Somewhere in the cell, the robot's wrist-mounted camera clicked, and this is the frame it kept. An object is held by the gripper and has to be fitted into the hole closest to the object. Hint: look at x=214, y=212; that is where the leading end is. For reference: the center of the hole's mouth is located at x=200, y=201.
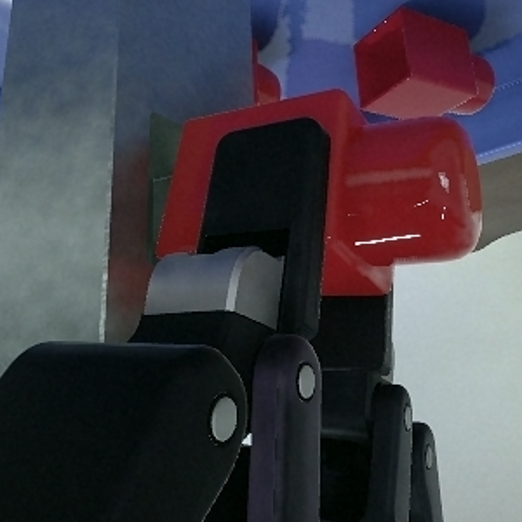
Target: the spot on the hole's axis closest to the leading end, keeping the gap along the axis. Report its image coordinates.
x=212, y=198
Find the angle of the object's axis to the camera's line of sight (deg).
53.4°
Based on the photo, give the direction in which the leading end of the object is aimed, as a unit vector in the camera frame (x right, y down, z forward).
[-0.87, 0.10, 0.48]
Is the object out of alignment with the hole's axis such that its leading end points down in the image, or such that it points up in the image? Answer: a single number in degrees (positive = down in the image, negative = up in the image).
-5.2
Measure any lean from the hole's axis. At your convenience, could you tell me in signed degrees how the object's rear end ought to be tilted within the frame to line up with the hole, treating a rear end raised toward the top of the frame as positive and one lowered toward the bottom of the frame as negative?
+5.2°
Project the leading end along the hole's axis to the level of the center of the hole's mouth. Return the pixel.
x=202, y=215
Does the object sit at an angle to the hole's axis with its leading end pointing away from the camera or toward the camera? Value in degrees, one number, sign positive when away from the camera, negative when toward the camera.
1.2
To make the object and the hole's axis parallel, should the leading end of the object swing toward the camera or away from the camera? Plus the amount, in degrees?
toward, 1.2°
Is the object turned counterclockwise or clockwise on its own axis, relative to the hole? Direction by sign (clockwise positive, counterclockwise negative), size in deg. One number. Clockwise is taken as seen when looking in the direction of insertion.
10.4
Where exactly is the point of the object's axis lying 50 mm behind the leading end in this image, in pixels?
x=434, y=189
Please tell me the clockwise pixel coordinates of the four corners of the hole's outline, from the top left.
x=150, y=109, x=239, y=155, x=243, y=281, x=146, y=264
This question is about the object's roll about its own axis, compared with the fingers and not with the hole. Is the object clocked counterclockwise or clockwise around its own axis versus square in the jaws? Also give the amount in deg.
counterclockwise, 0.3°
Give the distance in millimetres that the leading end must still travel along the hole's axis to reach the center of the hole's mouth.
4 mm
